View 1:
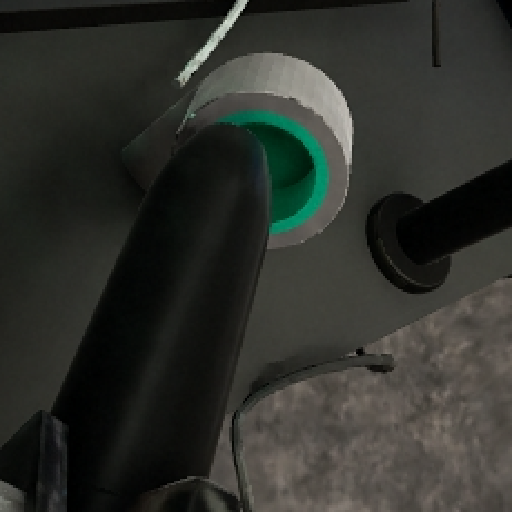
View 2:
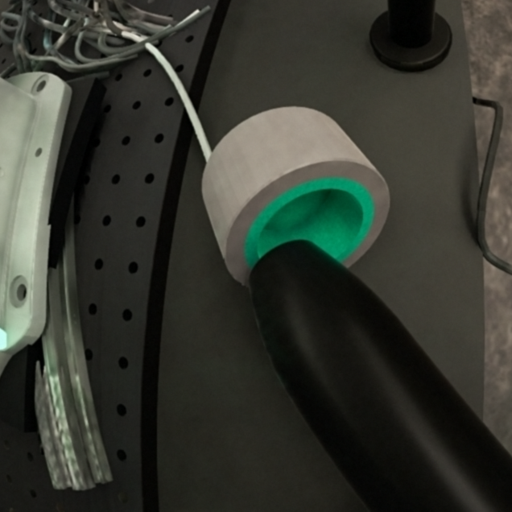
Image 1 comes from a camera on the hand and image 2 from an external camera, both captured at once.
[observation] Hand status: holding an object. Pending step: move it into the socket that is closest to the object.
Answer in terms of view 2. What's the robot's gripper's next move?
Swing the object's rear end 5° left and 9° to the near side, pivoting on its leading end. Shift the object 13.4 mm right. Then slide it straight in.
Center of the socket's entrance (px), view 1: (258, 174)
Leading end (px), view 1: (228, 152)
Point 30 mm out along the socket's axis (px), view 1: (246, 222)
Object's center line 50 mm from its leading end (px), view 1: (193, 257)
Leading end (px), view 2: (281, 263)
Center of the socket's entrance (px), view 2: (312, 234)
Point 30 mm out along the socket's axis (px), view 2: (354, 305)
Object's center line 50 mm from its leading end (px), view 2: (370, 394)
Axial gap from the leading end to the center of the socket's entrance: 4.0 mm
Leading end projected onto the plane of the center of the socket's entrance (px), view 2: (276, 254)
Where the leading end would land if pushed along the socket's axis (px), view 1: (230, 146)

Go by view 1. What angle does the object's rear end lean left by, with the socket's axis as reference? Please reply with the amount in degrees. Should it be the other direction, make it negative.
1

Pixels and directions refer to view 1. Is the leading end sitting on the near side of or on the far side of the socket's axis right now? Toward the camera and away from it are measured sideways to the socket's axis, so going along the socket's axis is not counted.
Near side
